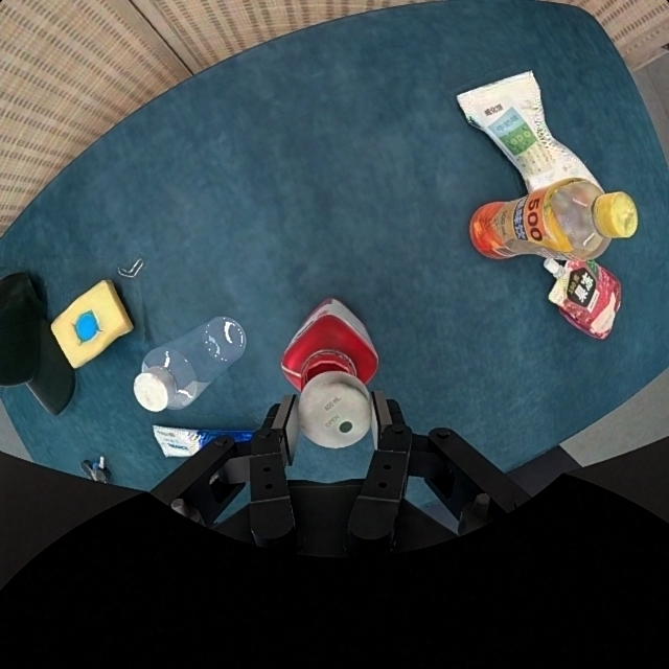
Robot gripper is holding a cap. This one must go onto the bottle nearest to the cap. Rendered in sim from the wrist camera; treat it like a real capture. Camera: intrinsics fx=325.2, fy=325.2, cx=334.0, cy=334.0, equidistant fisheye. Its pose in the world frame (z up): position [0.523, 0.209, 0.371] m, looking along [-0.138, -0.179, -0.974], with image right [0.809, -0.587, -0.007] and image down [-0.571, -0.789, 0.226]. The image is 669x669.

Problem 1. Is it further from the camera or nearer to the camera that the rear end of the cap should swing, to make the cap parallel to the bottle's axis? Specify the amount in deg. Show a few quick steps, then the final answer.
If it were straight, the cap would be seen about 25° from end-on
It's seen about 25° from end-on
Its rear end leans 25 - 25 = 0°
Final answer: 0°

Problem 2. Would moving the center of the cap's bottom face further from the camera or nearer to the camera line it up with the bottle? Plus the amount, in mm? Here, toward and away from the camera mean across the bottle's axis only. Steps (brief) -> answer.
Leading end at (335, 403), bottle at (327, 386)
Gap along the axis ≈ 17.8 mm
Pushed straight on, it lands at (335, 391)
Its miss has a component of 4.5 px further from the camera
Scale that way ≈ 1.47 px/mm
Offset = 4.5 / 1.47 = 3.1 mm
Final answer: nearer, 3.1 mm

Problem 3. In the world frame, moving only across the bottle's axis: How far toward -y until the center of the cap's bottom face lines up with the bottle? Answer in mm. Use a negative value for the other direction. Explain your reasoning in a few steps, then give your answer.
Move to the right ≈ -5.0 mm, along [0.79, -0.62, 0.00]
Move further from the camera ≈ -3.1 mm, along [-0.62, -0.79, 0.00]
y: -5.0 × -0.62 + -3.1 × -0.79 = 5.5 mm
Final answer: -5.5

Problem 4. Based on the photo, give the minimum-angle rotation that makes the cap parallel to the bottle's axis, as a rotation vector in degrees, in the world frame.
[1, 1, 0]

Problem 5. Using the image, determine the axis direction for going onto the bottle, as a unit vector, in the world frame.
[0.00, 0.00, -1.00]

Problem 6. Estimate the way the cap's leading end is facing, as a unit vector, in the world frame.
[0.02, -0.01, -1.00]

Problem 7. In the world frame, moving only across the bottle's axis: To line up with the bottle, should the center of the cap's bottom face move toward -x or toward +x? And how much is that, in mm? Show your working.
Move to the right ≈ -5.0 mm, along [0.79, -0.62, 0.00]
Move further from the camera ≈ -3.1 mm, along [-0.62, -0.79, 0.00]
x: -5.0 × 0.79 + -3.1 × -0.62 = -2.0 mm
Final answer: -x, 2.0 mm

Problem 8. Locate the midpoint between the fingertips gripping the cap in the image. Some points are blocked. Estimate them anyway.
(334, 413)

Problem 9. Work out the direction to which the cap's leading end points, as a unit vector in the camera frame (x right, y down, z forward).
[0.03, -0.23, 0.97]

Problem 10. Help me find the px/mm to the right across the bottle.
1.6

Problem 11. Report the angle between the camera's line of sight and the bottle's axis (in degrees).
22°

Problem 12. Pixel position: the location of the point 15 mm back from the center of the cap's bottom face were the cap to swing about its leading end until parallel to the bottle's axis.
(335, 415)
